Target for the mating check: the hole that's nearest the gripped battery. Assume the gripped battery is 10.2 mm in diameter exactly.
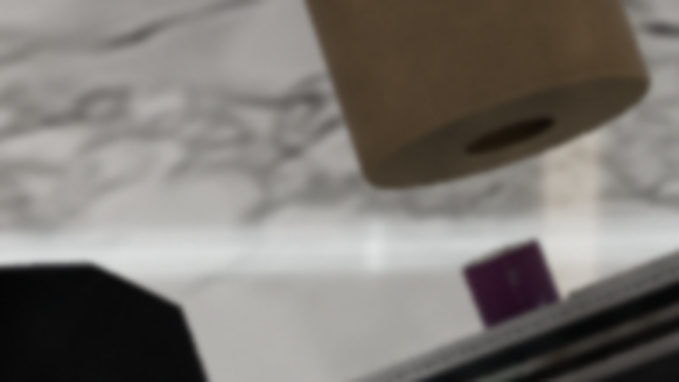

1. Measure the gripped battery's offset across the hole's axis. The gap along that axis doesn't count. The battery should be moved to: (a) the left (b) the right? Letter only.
b

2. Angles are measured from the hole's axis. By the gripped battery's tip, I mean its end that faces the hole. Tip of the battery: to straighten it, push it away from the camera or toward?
Away
